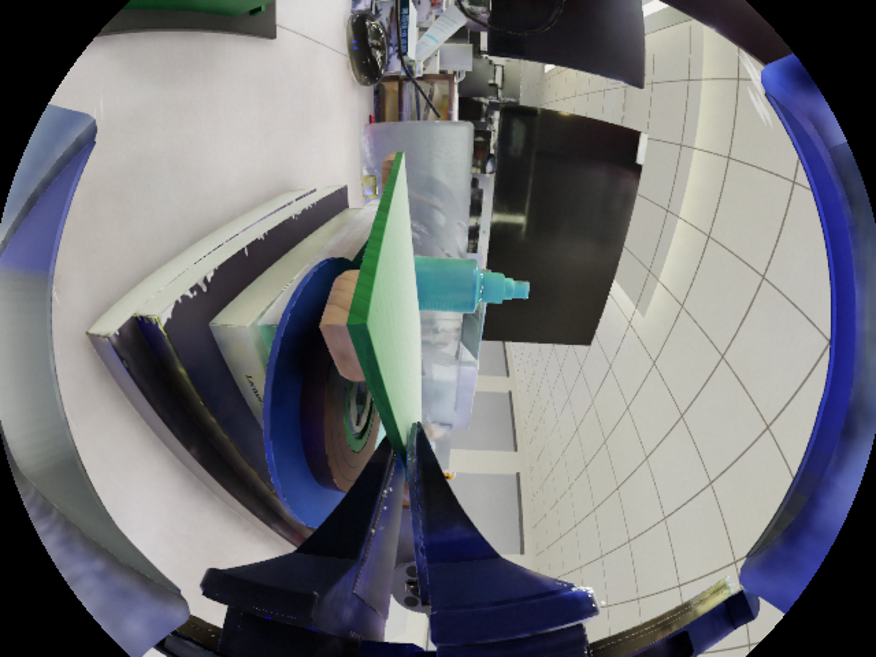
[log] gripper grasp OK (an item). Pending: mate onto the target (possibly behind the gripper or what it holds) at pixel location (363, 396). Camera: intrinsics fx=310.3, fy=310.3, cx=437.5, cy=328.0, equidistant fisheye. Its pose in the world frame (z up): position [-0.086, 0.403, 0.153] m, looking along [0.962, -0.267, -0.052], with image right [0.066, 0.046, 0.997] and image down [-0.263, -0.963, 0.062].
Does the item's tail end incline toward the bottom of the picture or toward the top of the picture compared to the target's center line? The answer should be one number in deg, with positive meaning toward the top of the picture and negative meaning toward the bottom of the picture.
7

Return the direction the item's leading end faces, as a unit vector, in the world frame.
[-0.09, -0.10, -0.99]
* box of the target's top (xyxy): [325, 297, 384, 493]

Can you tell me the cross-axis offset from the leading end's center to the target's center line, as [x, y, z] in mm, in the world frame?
[-9.8, -32.6, 0.0]

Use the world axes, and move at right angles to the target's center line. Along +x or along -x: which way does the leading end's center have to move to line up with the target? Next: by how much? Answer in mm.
-x, 9.8 mm
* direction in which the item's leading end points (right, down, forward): [-1.00, 0.06, -0.01]
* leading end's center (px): (389, 327)

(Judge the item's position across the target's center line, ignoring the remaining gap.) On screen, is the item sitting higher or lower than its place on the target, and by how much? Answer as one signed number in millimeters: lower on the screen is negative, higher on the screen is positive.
+33.9 mm

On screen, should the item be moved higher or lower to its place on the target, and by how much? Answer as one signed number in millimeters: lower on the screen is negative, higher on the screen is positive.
-33.9 mm
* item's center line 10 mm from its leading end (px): (410, 326)
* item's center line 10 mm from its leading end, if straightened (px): (410, 328)
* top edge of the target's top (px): (371, 299)

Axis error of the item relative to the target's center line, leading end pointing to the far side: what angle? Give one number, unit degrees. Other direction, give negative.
-2

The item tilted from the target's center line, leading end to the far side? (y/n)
no
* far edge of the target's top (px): (384, 389)
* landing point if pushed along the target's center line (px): (366, 325)
